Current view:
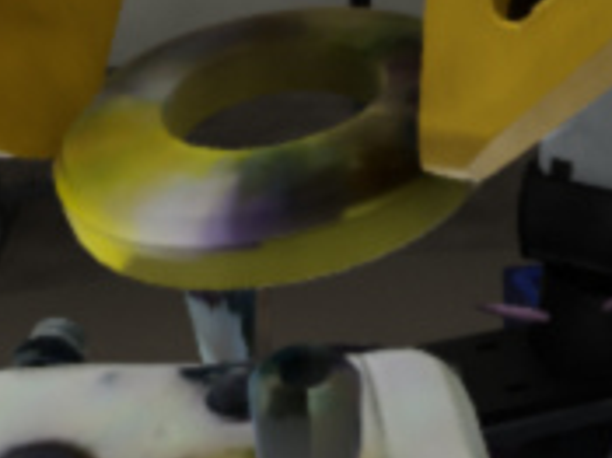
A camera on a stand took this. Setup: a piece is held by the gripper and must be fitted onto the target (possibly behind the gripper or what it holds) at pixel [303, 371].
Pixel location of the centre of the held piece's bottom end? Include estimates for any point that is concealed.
(284, 147)
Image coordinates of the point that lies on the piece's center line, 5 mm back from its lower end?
(276, 96)
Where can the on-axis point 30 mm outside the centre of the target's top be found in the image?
(283, 73)
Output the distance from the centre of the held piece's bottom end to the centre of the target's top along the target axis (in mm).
23.5 mm
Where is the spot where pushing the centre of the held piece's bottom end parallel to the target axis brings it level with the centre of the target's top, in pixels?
(299, 371)
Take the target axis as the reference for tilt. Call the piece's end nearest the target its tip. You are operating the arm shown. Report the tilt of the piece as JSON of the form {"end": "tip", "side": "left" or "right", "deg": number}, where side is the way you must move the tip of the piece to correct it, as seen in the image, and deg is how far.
{"end": "tip", "side": "left", "deg": 4}
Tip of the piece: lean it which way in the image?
Left
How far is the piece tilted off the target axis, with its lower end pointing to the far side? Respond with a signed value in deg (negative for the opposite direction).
10
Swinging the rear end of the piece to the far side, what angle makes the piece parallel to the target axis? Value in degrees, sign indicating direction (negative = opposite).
10
